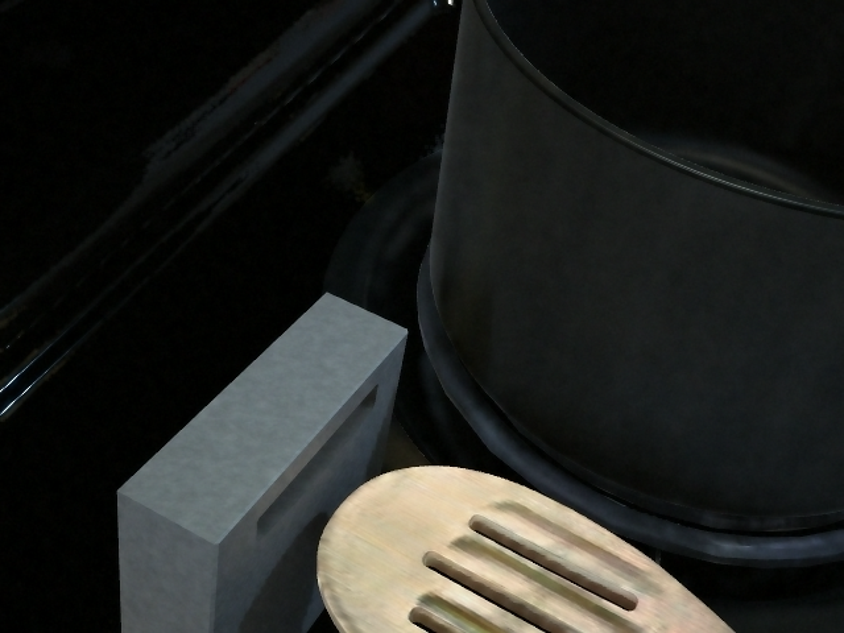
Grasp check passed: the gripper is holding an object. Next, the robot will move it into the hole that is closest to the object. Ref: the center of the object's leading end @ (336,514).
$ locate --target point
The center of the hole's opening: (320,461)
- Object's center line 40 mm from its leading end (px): (508,603)
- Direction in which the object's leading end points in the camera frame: [-0.88, -0.39, 0.28]
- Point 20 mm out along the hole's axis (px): (405,505)
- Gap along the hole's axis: 6 mm
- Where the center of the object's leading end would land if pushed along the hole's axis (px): (312,501)
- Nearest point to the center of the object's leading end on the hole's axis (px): (345,474)

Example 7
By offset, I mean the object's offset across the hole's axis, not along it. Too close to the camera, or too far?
Too far.
